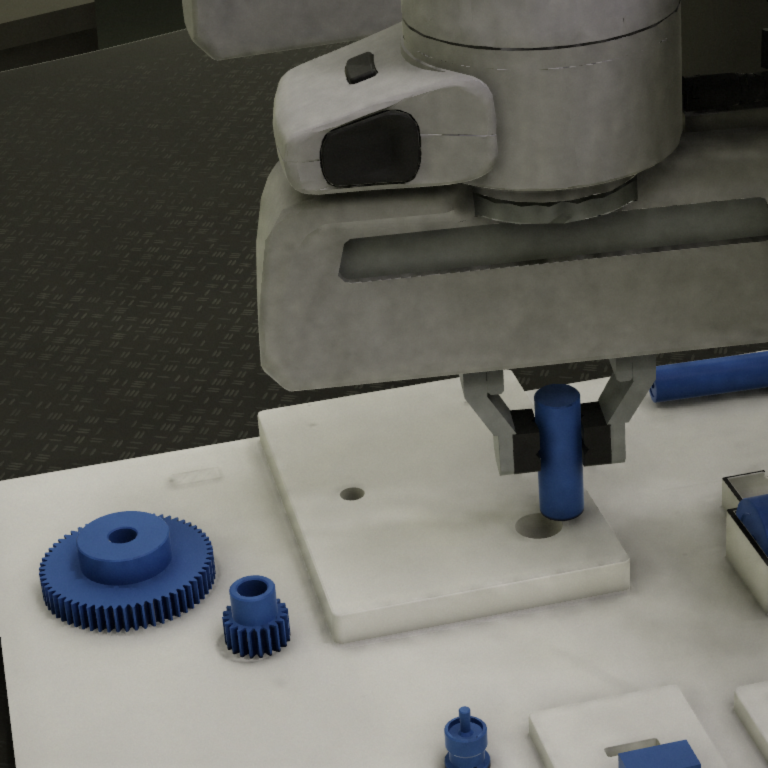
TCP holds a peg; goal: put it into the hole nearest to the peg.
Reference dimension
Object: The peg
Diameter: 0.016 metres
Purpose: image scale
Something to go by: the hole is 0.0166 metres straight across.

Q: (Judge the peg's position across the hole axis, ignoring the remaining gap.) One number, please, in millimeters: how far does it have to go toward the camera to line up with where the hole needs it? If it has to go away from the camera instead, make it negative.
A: +8.2 mm
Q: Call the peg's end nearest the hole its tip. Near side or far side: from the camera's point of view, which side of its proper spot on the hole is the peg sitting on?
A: Far side
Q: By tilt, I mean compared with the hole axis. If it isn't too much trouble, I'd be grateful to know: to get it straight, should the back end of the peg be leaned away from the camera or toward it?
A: Away
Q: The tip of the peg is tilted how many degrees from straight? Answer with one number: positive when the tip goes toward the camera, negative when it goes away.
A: -4°
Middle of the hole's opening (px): (538, 525)
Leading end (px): (562, 508)
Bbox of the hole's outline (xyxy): [515, 512, 562, 538]
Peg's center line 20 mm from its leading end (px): (559, 463)
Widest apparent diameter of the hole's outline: 47 px
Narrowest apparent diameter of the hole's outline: 25 px
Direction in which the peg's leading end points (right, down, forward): [0.08, 0.84, 0.53]
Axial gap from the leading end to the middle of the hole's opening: 1.5 mm
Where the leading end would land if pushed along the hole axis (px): (562, 512)
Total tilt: 4°
